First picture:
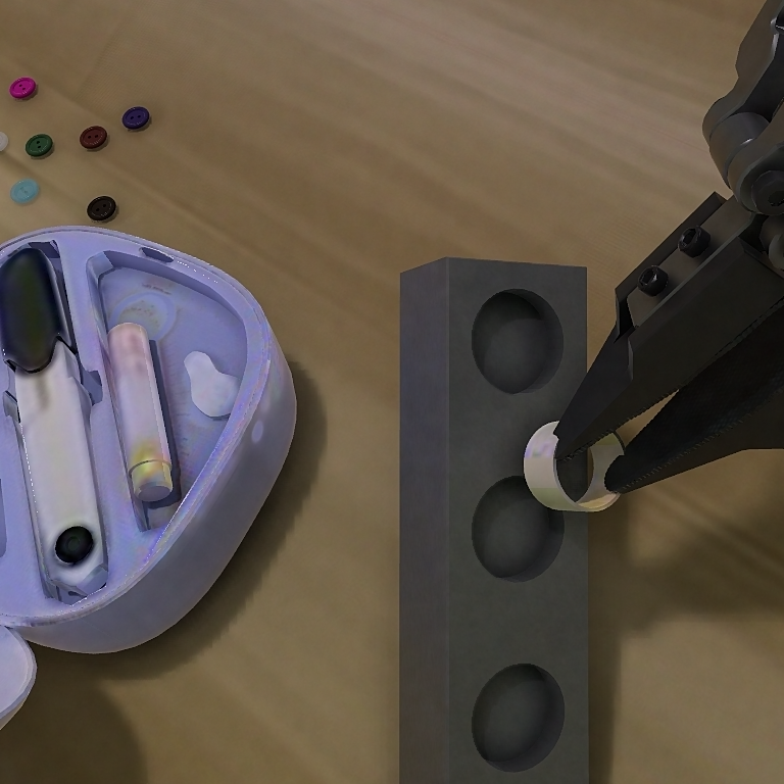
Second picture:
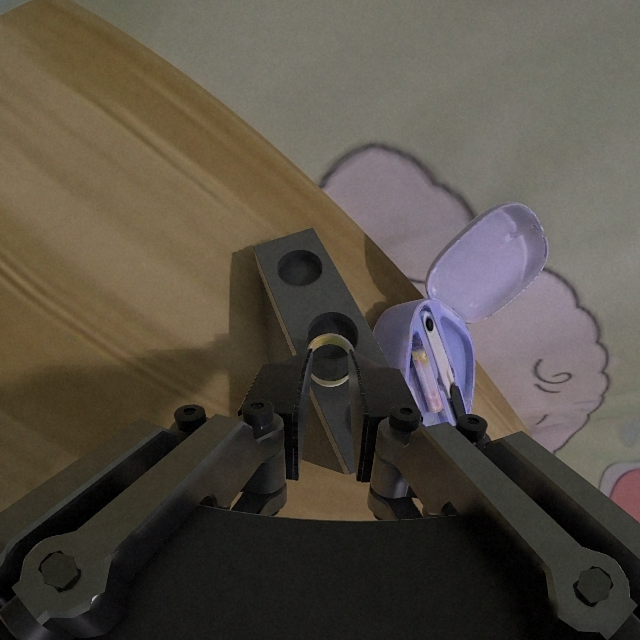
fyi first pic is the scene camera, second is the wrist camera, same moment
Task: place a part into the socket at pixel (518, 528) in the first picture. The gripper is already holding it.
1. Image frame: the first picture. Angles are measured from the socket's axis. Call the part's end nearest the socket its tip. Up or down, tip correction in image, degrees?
Up 4°

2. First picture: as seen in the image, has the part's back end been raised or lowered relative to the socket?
it's been raised.

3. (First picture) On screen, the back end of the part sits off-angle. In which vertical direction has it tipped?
Up

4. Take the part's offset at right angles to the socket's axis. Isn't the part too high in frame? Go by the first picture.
Yes

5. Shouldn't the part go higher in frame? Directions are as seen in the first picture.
No

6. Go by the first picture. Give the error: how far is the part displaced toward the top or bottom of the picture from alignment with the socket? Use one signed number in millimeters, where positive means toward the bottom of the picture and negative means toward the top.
-15 mm

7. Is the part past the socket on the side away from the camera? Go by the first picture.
Yes

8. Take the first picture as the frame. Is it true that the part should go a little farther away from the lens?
No

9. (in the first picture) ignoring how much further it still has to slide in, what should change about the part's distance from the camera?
make it closer

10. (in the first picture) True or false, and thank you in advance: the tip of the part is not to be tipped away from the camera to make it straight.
False

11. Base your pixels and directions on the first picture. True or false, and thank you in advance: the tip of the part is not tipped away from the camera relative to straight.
True
